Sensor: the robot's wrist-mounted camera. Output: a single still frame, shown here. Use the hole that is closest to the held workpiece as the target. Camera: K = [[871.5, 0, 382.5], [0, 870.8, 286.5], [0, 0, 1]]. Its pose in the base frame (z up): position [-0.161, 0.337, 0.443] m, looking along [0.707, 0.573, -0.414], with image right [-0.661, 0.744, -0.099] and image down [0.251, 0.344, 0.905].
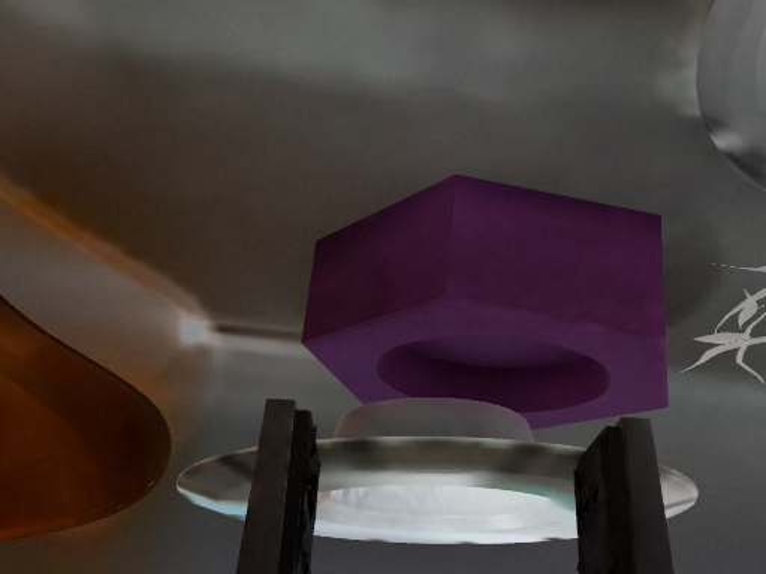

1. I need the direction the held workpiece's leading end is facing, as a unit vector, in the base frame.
[0.04, -0.06, -1.00]

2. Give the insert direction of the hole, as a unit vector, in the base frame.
[0.00, 0.00, -1.00]

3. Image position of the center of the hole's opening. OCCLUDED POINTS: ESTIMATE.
(491, 378)

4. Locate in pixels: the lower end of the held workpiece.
(432, 422)

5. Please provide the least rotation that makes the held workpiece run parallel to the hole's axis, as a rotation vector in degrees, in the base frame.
[3, 2, 0]

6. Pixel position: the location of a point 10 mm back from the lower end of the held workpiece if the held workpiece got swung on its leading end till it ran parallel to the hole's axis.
(429, 468)

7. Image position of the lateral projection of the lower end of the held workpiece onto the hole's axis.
(488, 425)

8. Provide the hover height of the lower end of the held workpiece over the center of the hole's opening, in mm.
10.6 mm

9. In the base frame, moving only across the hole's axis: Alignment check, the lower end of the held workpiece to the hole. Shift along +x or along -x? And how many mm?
-x, 9.3 mm

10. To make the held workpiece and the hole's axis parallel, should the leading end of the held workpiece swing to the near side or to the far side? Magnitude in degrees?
far side, 1°

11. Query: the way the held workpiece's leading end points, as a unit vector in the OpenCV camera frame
[0.03, -0.91, 0.41]

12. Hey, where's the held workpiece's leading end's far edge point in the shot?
(433, 445)

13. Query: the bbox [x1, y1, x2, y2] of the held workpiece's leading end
[338, 394, 529, 445]

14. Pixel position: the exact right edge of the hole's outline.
(609, 387)

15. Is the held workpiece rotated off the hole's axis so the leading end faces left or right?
left

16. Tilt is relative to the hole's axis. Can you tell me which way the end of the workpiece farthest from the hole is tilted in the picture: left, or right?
Right

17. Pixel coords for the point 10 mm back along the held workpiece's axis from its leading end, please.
(432, 468)

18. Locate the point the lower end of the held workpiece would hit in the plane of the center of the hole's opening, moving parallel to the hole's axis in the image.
(436, 376)

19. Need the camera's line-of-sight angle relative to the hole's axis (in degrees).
71°
